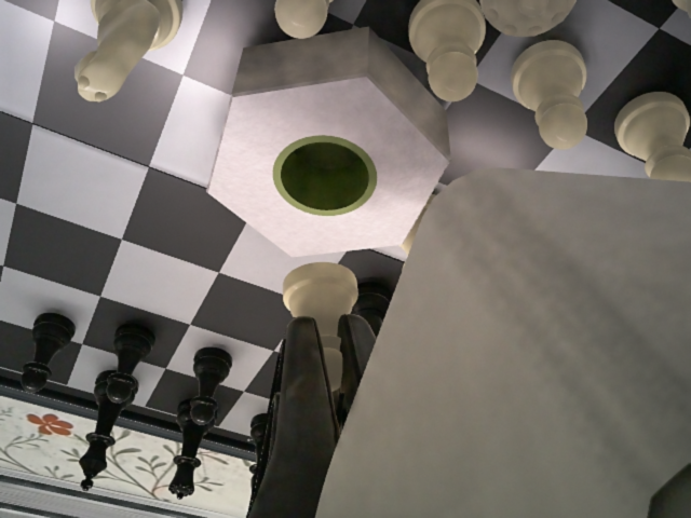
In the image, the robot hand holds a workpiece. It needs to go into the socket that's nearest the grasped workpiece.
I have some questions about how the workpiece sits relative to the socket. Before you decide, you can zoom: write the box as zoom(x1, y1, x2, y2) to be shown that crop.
zoom(190, 110, 490, 410)
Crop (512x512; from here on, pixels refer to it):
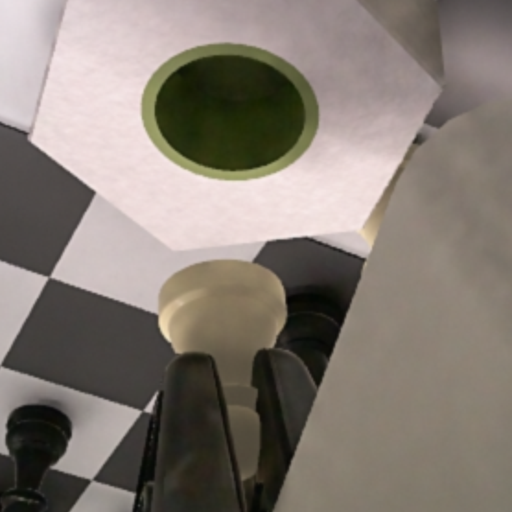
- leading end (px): (221, 295)
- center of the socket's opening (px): (229, 115)
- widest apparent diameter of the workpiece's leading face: 127 px
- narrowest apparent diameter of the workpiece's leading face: 72 px
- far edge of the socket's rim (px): (225, 170)
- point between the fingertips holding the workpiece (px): (225, 388)
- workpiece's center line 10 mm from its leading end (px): (226, 367)
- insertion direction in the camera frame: [0.04, -0.73, 0.69]
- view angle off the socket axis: 40°
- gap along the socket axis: 20.4 mm
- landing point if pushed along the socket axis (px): (230, 178)
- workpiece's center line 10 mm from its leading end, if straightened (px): (215, 361)
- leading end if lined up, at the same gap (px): (219, 232)

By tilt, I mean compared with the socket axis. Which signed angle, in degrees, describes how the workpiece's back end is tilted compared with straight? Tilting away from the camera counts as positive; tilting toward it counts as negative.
+6°

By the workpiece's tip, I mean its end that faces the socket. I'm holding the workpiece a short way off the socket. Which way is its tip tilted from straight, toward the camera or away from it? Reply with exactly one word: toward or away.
toward

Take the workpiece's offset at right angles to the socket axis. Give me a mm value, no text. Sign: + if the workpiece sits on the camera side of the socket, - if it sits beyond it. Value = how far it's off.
-10.7

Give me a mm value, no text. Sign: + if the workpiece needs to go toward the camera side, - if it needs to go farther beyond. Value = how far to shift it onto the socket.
10.7
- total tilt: 9°
